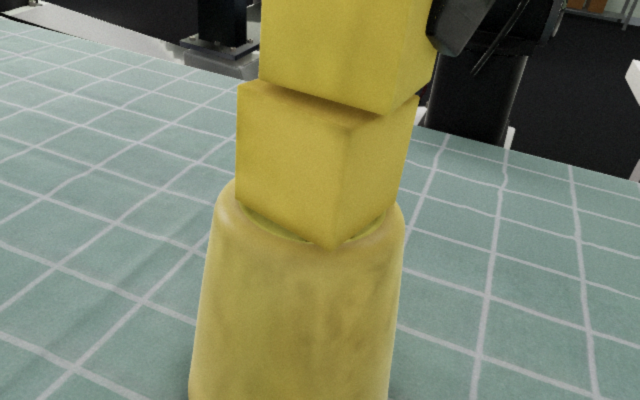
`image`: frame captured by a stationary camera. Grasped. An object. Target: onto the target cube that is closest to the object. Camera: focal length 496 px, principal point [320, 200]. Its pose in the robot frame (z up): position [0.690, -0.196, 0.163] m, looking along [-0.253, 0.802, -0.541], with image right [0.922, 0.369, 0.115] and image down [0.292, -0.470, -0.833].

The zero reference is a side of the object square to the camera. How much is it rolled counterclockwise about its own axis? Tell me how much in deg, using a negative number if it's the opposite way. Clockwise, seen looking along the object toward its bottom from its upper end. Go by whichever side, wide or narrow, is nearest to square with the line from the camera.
-22
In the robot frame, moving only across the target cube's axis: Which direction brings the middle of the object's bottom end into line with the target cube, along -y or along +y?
-y
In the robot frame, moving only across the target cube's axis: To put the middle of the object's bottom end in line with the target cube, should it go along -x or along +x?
-x
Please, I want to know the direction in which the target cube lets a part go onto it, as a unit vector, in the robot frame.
[0.00, 0.00, -1.00]
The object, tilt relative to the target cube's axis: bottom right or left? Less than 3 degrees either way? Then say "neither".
neither
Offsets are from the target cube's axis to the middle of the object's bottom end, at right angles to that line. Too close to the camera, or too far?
Too far.
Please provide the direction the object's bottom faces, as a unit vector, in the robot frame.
[0.02, -0.02, -1.00]
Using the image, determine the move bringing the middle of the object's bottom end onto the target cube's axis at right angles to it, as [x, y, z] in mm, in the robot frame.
[-2.8, -4.7, 0.0]
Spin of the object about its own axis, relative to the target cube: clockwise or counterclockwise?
counterclockwise
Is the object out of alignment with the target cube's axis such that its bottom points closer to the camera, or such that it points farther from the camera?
closer
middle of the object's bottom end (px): [348, 81]
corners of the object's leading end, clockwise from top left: [256, 80], [320, 54], [430, 82], [387, 117]
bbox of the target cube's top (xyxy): [234, 59, 422, 131]
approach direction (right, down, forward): [-0.11, 0.83, 0.54]
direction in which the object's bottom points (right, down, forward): [-0.11, 0.85, 0.52]
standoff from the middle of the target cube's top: 1.6 mm
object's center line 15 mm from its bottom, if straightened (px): [357, 22]
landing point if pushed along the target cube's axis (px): [347, 87]
